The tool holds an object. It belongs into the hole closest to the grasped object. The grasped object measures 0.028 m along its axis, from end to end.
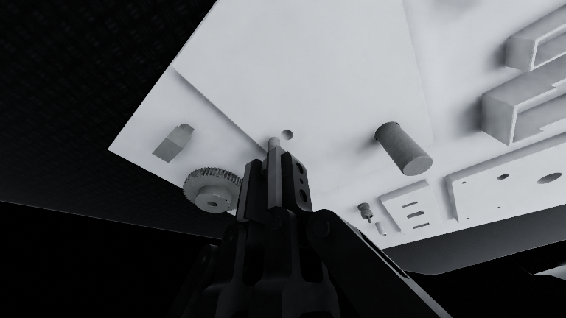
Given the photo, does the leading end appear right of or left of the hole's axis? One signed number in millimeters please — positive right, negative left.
-8.8
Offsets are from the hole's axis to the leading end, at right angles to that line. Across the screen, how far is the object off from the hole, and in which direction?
8.8 mm to the left
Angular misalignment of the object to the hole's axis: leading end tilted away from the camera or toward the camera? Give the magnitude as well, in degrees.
Unclear from this view: somewhere between 18° toward and 11° away. I'd look again from closer, or from another side.
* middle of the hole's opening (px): [286, 135]
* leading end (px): [274, 140]
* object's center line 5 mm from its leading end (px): [273, 146]
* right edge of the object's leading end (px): [280, 140]
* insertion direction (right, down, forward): [-0.01, -0.66, 0.75]
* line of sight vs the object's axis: 45°
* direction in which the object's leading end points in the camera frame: [0.03, -0.78, 0.63]
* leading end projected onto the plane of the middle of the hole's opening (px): [274, 136]
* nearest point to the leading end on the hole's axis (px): [286, 139]
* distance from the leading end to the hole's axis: 8.8 mm
